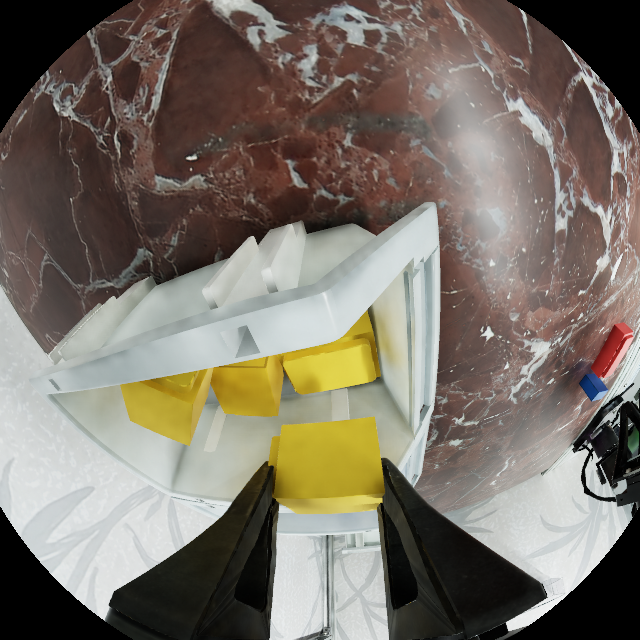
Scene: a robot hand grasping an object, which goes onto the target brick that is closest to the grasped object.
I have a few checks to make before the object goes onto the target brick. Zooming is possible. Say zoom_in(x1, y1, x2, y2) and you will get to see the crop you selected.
zoom_in(200, 260, 470, 530)
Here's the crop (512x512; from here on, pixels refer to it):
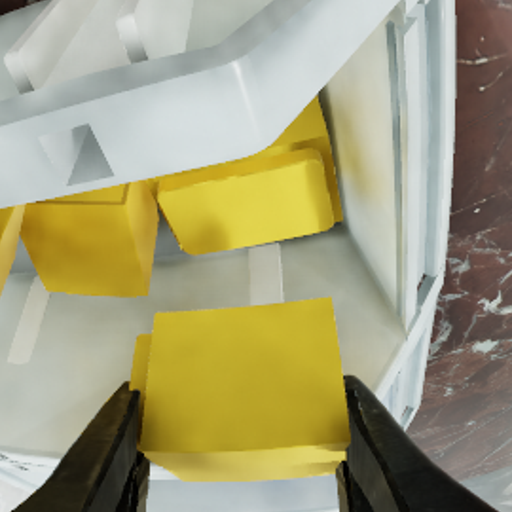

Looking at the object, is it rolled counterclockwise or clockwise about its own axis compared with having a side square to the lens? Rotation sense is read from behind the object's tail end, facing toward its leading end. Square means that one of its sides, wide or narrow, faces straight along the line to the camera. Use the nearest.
Counterclockwise

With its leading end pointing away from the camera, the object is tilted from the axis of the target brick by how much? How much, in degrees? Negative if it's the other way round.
-1

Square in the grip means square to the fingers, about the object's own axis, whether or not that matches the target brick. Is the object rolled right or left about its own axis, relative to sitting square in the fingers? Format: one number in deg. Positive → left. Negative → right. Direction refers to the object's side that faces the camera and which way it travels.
8

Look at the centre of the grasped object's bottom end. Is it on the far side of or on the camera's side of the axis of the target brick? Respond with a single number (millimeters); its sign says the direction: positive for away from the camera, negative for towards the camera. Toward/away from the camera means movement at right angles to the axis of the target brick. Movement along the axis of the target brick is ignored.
13

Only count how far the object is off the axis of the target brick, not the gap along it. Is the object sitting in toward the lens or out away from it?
out

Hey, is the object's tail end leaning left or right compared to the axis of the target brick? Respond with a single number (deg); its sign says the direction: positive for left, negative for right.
1

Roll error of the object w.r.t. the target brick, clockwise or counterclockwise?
Clockwise

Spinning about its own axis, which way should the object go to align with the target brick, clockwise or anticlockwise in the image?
It should go anticlockwise.

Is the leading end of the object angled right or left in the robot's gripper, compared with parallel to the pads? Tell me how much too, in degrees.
0°

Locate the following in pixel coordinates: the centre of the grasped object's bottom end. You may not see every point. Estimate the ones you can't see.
(251, 339)

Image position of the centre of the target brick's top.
(248, 213)

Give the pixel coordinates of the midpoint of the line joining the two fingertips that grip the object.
(241, 406)

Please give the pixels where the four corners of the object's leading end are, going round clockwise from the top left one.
(154, 311), (331, 295), (333, 357), (189, 369)

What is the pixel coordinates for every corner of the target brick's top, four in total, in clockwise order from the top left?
(151, 193), (322, 157), (336, 229), (186, 258)

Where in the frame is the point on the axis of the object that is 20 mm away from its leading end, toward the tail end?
(253, 417)

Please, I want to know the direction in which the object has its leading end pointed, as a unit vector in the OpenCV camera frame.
[0.01, -0.59, 0.81]

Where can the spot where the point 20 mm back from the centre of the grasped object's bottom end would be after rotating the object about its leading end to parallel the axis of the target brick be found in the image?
(254, 416)

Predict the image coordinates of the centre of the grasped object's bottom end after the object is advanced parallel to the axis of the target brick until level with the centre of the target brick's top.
(248, 245)

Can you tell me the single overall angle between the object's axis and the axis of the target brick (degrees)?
1
